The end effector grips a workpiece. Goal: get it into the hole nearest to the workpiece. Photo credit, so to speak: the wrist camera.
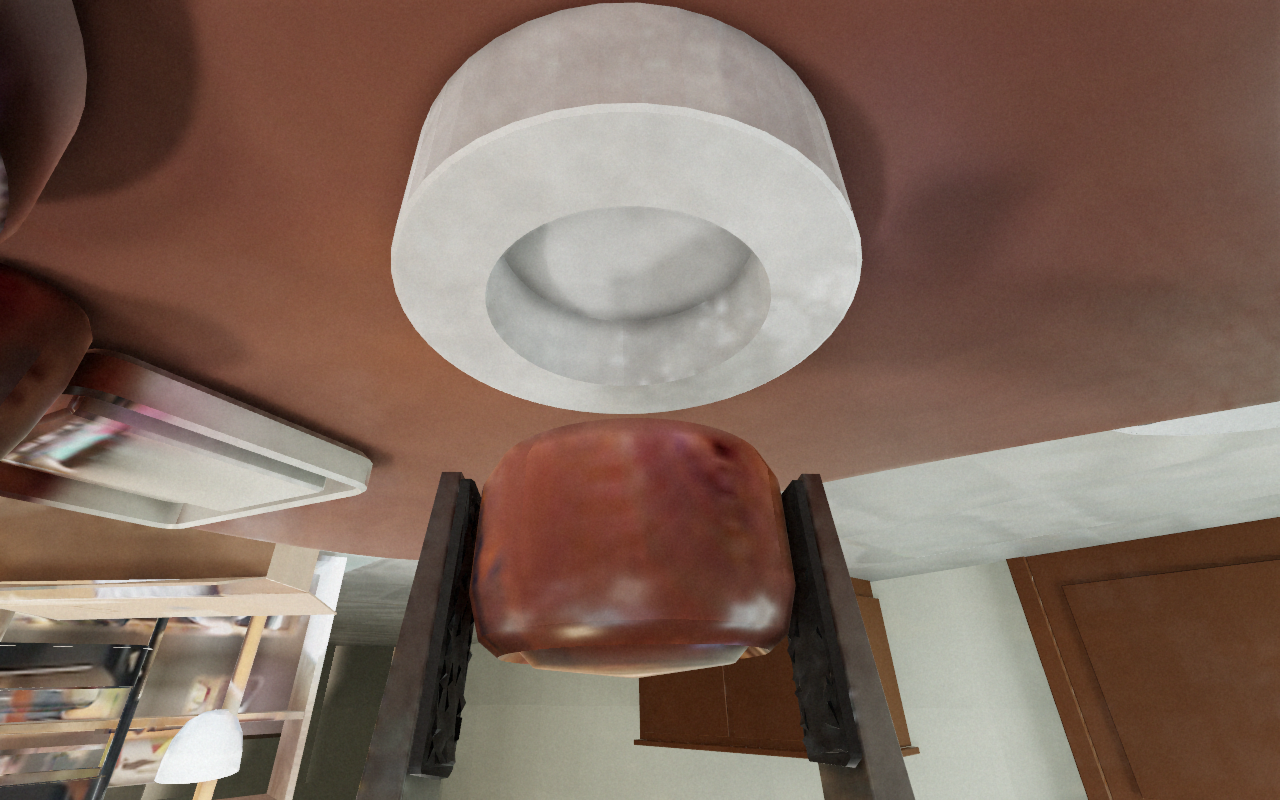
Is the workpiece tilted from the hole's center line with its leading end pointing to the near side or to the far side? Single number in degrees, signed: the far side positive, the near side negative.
+1
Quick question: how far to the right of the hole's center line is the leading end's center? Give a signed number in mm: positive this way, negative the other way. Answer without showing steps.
-0.2
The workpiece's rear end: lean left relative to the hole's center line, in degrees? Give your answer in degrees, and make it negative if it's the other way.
0
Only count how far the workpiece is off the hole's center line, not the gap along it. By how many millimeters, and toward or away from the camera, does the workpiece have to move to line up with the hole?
9.7 mm toward the camera.
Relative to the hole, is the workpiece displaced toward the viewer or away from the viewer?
Away from the viewer
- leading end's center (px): [631, 478]
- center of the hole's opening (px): [629, 316]
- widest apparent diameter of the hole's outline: 285 px
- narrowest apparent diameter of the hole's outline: 179 px
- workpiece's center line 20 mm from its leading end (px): [632, 563]
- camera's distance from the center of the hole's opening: 14.1 cm
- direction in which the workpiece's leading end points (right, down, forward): [-0.02, -0.87, 0.50]
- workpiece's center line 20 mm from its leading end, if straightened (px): [633, 564]
